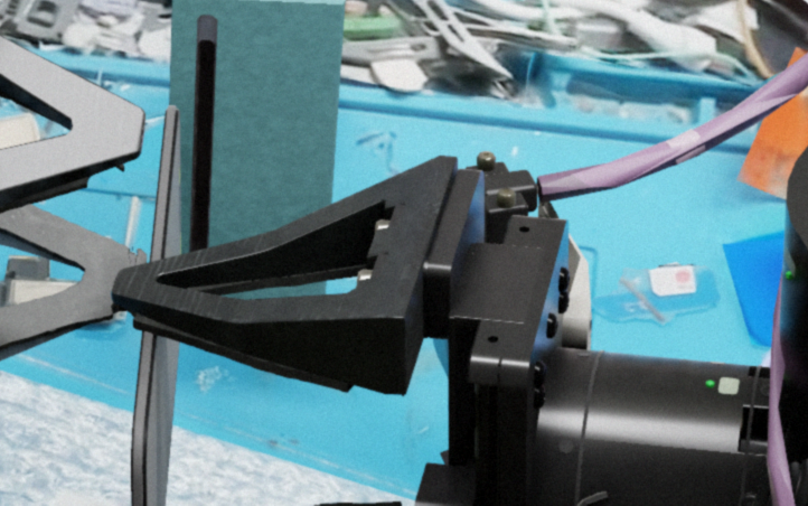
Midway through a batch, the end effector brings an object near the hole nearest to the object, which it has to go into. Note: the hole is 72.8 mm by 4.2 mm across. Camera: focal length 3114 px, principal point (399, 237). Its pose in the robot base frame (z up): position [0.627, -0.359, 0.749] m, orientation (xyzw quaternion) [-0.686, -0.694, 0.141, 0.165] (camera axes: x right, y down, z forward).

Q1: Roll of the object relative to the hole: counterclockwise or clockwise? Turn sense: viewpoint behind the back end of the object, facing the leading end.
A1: Counterclockwise
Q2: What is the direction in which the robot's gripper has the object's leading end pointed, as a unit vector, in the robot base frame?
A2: [-0.86, 0.01, -0.51]
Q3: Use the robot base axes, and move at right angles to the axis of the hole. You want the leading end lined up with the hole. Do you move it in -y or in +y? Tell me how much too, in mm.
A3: 7.2 mm +y
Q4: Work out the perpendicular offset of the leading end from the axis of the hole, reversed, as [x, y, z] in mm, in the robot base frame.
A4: [-7.4, 7.2, 13.1]
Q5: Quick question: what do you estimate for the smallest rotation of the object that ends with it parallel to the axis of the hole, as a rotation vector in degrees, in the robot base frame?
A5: [0, 1, 0]
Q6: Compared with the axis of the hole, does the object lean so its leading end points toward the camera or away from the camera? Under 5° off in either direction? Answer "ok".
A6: ok
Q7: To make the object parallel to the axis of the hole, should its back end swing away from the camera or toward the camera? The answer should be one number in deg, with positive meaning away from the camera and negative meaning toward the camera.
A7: 1
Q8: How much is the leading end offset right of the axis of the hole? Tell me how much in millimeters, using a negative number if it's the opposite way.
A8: -6.2
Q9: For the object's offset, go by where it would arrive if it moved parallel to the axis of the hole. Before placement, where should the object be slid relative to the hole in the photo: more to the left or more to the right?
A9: It should be slid more to the right.
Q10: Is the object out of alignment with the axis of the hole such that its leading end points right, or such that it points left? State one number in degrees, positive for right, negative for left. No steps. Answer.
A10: 1
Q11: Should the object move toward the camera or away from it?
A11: toward
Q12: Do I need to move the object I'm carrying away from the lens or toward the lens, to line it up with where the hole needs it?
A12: I need to move it toward the lens.
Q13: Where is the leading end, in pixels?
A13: (174, 207)
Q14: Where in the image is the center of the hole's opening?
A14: (202, 159)
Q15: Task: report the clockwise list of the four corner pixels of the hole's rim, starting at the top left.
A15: (198, 39), (215, 40), (206, 273), (190, 272)
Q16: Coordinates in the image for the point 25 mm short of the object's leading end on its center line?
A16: (169, 262)
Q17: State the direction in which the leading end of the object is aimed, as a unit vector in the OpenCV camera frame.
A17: [-0.01, -0.57, 0.82]
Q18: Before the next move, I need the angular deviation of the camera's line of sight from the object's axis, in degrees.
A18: 34
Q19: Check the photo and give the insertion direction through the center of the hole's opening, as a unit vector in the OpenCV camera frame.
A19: [-0.01, -0.58, 0.81]
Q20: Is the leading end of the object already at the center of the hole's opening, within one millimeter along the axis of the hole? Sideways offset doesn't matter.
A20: Yes
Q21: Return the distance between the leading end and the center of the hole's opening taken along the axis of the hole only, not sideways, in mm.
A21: 0.5
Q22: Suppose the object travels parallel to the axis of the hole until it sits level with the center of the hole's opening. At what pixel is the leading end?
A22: (174, 206)
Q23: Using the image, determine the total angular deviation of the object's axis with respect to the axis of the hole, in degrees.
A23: 1
